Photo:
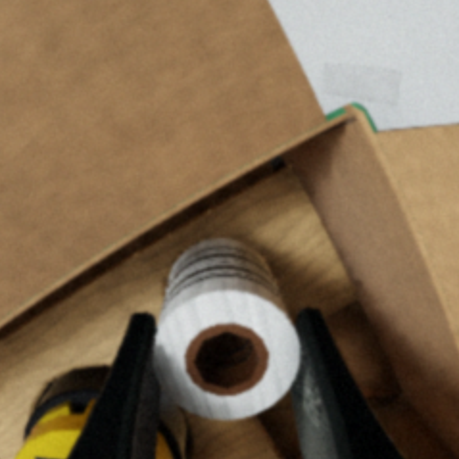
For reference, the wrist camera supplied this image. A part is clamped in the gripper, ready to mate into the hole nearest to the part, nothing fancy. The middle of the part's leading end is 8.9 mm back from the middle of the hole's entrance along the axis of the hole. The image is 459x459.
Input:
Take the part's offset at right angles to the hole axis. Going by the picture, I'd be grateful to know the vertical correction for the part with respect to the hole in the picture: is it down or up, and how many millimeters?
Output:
Down, 4.4 mm
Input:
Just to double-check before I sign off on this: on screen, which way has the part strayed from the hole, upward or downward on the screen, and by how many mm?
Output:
Upward, 4.4 mm
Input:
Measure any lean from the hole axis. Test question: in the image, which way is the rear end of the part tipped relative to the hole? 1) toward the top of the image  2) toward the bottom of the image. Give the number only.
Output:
2
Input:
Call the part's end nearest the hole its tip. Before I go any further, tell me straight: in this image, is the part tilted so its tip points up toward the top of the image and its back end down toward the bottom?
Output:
Yes
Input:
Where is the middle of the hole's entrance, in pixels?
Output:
(219, 295)
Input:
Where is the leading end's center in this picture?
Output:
(220, 289)
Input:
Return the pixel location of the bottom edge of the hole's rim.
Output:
(220, 349)
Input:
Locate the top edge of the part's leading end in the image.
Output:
(220, 238)
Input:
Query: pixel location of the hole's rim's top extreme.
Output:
(218, 238)
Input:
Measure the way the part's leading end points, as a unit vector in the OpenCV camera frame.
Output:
[-0.08, -0.36, 0.93]
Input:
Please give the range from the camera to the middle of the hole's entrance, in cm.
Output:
15.2 cm
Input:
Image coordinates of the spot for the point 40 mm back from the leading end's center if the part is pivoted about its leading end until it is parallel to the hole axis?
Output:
(226, 330)
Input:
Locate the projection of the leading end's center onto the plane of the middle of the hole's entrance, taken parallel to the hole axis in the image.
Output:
(219, 283)
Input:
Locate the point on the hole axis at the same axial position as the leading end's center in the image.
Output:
(220, 302)
